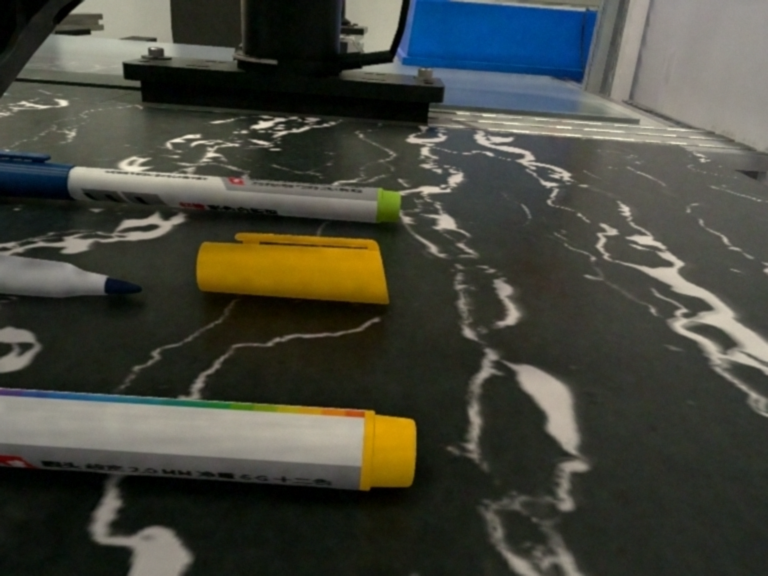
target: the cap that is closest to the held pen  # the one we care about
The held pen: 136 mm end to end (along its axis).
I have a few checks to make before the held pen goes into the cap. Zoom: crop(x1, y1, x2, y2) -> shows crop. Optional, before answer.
crop(0, 170, 290, 460)
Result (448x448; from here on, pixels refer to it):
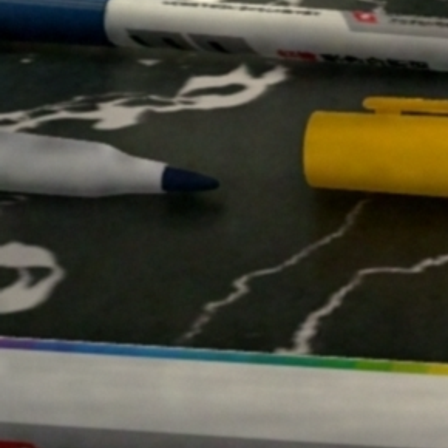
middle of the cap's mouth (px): x=313, y=149
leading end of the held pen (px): x=219, y=184
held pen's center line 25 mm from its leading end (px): x=40, y=165
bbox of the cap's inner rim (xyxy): [304, 116, 322, 181]
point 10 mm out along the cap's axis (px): x=244, y=144
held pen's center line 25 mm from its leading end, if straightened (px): x=41, y=174
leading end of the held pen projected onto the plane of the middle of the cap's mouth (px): x=307, y=189
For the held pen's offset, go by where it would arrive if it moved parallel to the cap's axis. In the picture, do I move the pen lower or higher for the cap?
Move it higher in the picture.
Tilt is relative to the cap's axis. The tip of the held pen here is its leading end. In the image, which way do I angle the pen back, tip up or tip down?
Tip up
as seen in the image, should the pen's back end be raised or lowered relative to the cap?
it should be lowered.
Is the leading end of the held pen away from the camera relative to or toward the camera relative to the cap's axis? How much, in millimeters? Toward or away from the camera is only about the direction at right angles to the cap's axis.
toward, 2 mm
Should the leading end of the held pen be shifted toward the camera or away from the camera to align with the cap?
away
